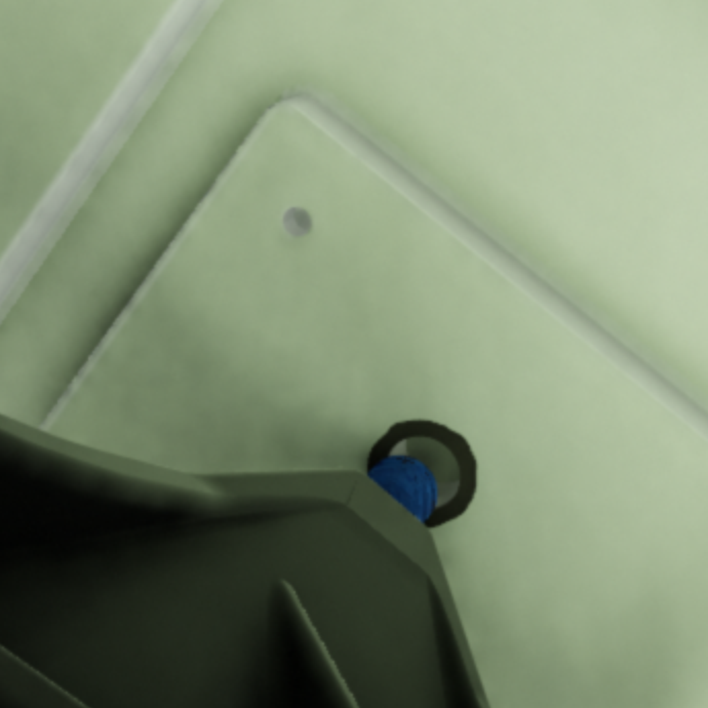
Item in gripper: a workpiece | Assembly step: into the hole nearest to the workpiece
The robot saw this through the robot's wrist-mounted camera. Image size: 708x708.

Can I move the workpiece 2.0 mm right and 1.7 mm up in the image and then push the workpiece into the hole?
Yes. It's already straight, so go ahead.
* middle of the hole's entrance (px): x=422, y=473
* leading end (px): x=402, y=489
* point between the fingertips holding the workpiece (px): x=324, y=545
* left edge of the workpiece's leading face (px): x=366, y=485
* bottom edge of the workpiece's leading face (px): x=402, y=525
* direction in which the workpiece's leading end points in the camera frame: [0.29, -0.13, 0.95]
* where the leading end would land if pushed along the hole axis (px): x=404, y=486
